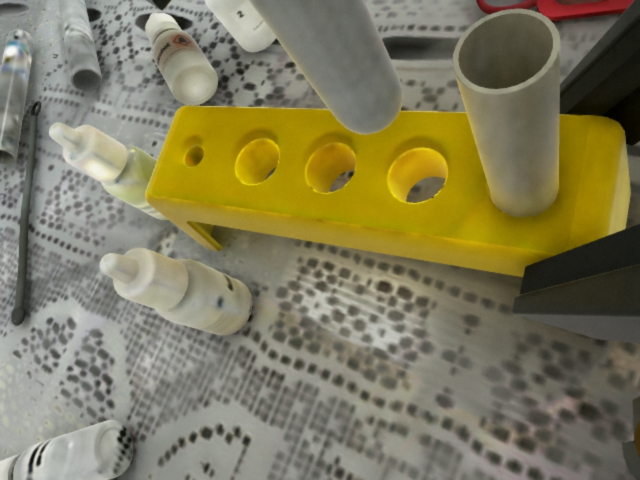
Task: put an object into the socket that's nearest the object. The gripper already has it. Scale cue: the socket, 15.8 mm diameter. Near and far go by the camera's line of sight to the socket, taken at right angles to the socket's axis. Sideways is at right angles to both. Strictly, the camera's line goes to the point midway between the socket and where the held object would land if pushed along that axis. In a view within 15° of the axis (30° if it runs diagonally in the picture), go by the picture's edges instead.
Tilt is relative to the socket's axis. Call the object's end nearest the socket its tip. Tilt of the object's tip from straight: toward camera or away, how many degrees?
Toward, 1.5°
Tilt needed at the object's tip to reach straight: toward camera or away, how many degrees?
Away, 1.5°
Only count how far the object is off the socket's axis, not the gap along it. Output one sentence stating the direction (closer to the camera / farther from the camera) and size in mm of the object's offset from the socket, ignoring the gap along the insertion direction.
The object is 2 mm farther from the camera.
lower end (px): [374, 112]
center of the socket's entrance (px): [416, 175]
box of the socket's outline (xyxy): [388, 149, 446, 202]
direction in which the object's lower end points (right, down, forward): [0.42, 0.35, 0.84]
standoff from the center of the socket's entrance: 31 mm
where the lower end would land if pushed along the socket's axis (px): [410, 171]
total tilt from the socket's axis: 1.5 degrees
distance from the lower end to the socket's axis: 2 mm
